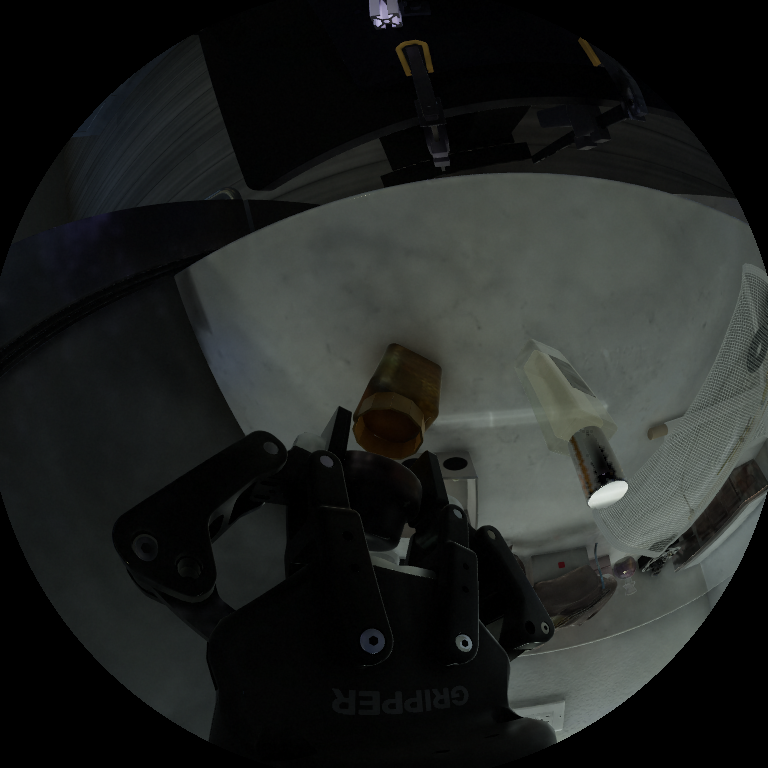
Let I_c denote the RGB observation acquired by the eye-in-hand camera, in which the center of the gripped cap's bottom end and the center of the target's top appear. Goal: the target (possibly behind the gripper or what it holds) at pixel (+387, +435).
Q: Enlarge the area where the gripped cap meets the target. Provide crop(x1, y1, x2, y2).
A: crop(260, 380, 440, 560)
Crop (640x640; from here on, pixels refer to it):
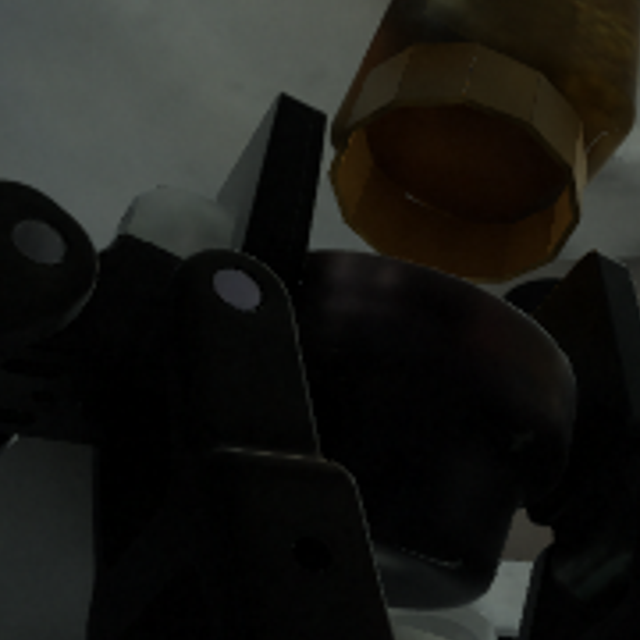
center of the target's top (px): (453, 197)
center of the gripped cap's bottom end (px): (403, 348)
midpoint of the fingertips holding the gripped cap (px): (423, 223)
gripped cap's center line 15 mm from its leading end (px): (374, 447)
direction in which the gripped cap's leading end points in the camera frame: [0.22, -0.61, 0.76]
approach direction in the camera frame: [0.19, -0.53, 0.83]
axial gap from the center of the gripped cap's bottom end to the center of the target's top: 29.5 mm
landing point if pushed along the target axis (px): (446, 197)
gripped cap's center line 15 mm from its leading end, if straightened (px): (376, 441)
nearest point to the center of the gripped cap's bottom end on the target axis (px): (411, 349)
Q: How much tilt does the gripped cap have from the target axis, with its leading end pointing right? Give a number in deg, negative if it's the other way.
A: +1
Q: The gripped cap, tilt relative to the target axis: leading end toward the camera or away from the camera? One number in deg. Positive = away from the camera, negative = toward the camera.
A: -6
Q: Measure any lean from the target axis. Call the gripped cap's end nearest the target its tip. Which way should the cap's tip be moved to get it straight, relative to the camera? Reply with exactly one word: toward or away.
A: away
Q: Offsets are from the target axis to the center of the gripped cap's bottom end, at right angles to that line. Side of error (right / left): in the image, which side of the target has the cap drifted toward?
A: Left
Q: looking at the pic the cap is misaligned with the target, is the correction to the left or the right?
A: to the right
